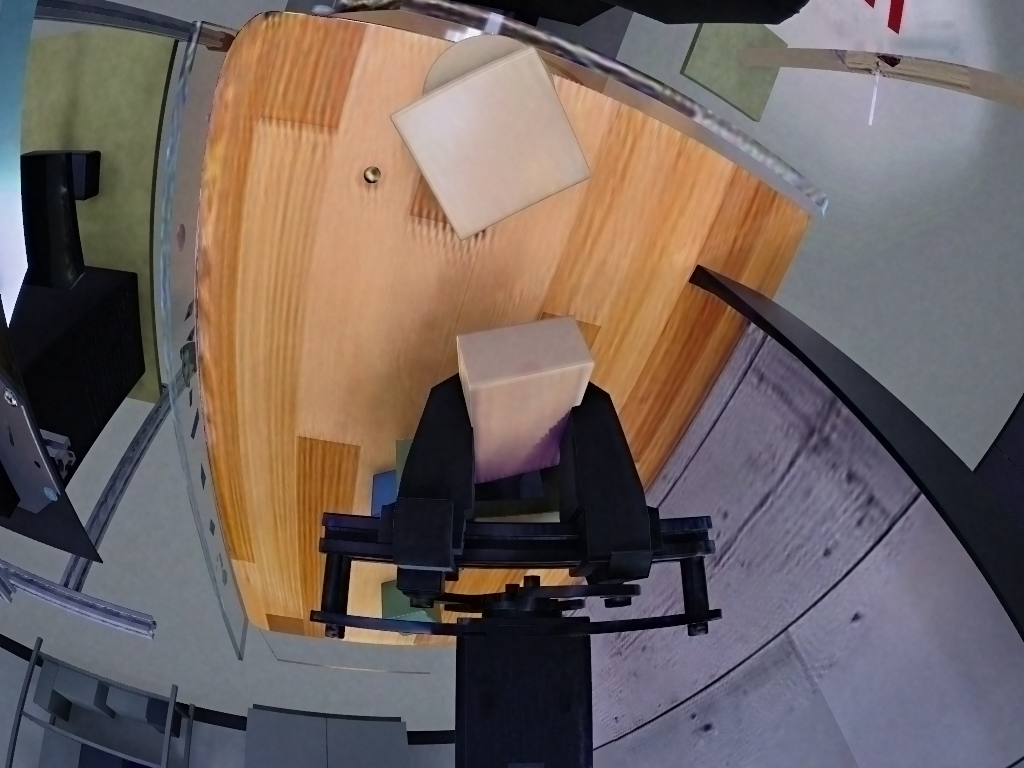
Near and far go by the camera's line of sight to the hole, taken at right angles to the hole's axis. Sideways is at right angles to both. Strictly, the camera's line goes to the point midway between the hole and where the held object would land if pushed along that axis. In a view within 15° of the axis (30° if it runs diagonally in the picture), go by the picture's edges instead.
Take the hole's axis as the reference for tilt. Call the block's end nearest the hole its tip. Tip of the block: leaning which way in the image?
Right
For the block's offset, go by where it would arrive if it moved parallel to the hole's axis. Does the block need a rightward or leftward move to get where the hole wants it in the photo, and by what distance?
Leftward, 1.0 mm
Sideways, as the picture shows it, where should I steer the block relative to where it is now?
Further left
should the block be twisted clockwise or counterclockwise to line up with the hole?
clockwise
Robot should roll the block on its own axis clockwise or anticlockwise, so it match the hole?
clockwise
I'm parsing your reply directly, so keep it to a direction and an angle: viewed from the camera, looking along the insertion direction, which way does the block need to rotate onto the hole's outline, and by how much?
clockwise 8°
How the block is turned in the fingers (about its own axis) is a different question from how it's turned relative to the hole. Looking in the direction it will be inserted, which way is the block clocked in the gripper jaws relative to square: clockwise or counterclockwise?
Counterclockwise
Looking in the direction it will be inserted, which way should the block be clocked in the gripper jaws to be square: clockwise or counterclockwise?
Clockwise
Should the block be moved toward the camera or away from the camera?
toward the camera
